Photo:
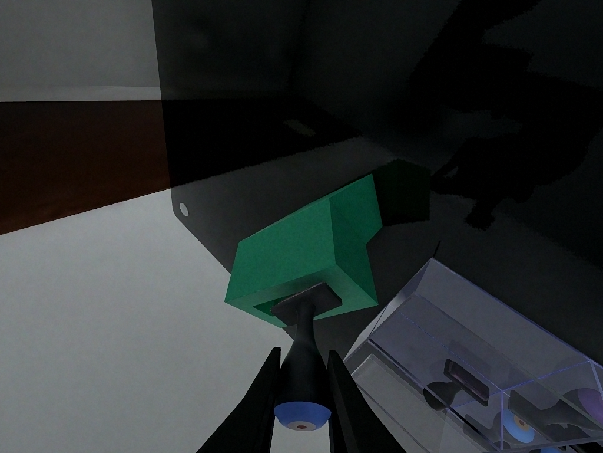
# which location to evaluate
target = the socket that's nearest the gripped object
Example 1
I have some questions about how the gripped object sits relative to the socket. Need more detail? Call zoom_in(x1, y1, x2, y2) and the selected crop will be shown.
zoom_in(180, 103, 530, 453)
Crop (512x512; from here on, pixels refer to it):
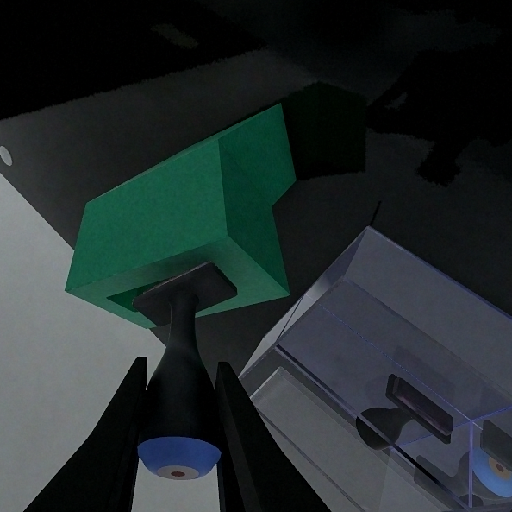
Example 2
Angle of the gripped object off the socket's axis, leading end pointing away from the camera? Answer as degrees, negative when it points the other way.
+14
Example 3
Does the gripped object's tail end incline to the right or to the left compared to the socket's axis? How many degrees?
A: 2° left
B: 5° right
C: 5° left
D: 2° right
A
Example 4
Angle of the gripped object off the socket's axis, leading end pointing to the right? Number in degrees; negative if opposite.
+2
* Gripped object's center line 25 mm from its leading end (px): (182, 341)
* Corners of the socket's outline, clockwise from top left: (104, 297), (177, 275), (205, 294), (135, 312)
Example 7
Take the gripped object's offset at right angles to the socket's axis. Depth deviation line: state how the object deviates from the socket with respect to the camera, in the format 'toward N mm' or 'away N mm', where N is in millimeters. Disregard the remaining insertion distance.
toward 27.0 mm
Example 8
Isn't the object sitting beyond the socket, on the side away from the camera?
No
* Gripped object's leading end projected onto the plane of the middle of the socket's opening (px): (184, 270)
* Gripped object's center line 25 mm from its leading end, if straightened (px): (184, 349)
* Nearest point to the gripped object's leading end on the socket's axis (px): (153, 307)
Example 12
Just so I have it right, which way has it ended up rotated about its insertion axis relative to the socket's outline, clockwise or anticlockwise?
Anticlockwise
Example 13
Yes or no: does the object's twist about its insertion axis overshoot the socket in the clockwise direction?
No
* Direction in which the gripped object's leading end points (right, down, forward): [0.04, -0.56, 0.83]
